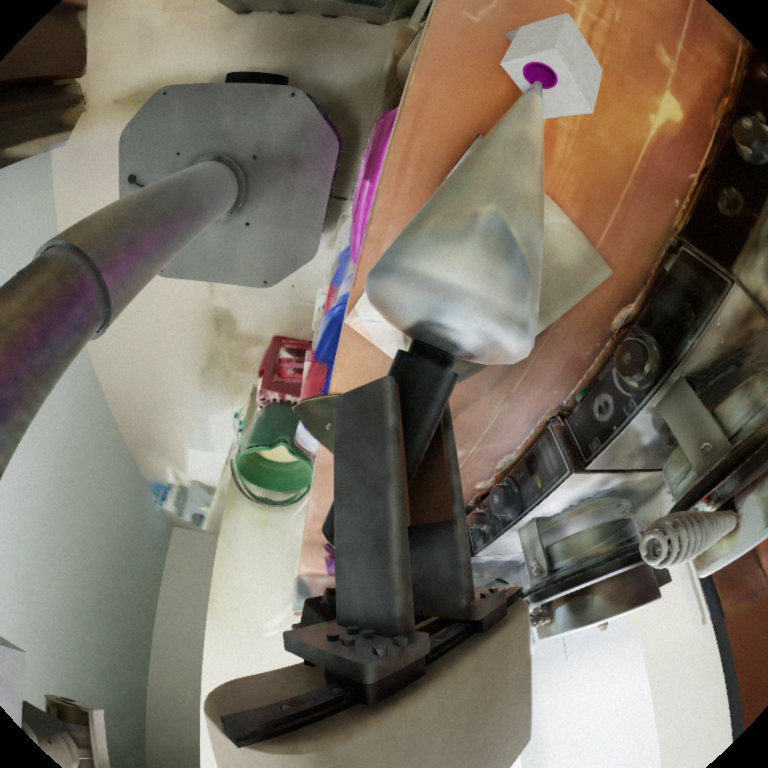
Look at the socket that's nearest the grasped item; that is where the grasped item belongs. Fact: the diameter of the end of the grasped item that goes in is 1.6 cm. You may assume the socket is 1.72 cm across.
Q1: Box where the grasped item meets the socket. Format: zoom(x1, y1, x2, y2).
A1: zoom(480, 50, 590, 160)
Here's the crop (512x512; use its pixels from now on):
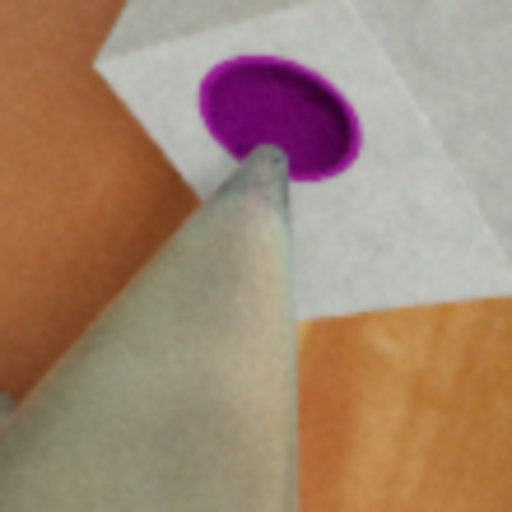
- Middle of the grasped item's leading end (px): (273,149)
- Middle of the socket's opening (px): (279,119)
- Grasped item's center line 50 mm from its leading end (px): (175,419)
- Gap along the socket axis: 9 mm
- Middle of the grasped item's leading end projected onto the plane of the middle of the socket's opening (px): (288,110)
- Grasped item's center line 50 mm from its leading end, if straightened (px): (160,420)
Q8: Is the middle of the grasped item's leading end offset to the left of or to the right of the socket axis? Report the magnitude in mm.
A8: Right, 1 mm
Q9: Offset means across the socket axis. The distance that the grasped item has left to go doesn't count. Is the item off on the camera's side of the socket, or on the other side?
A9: the camera's side
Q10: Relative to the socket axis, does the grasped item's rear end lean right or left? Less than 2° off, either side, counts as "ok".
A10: ok
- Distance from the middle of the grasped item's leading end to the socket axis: 2 mm
